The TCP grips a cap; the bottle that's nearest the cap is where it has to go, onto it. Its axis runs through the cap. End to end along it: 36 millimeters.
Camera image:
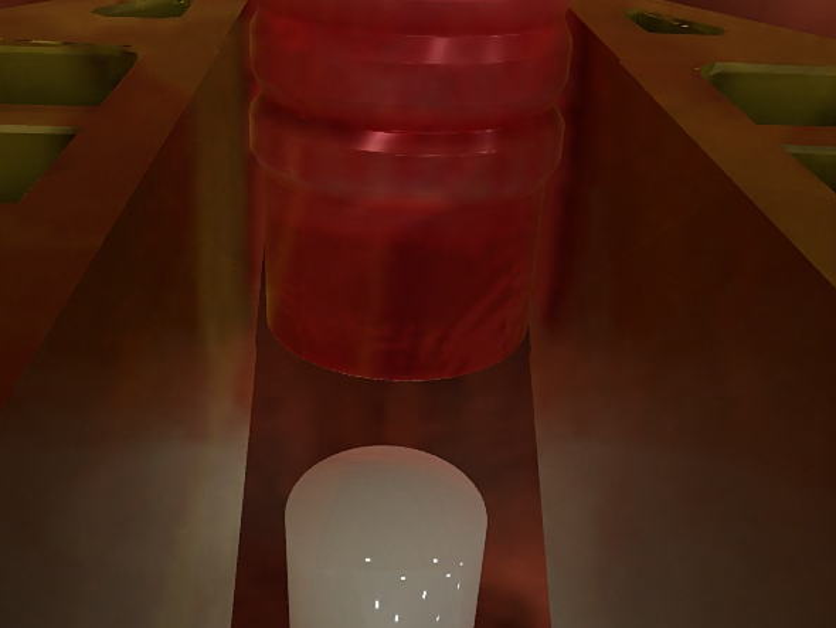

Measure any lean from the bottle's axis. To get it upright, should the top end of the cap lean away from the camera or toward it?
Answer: toward
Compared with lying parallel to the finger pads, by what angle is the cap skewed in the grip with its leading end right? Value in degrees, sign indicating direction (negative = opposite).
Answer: 0
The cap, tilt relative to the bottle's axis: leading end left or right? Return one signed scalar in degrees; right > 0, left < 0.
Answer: 0
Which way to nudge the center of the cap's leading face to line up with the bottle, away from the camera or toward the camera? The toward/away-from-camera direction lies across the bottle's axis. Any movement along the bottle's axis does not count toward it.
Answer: Toward
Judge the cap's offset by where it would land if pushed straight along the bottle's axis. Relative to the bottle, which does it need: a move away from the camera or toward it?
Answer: toward
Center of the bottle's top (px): [386, 511]
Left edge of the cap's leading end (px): [267, 314]
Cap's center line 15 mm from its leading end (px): [405, 137]
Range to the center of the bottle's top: 8.6 cm
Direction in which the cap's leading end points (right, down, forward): [-0.04, 0.88, 0.47]
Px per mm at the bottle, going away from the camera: 8.0
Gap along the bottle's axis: 19.8 mm
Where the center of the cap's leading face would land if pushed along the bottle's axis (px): [388, 497]
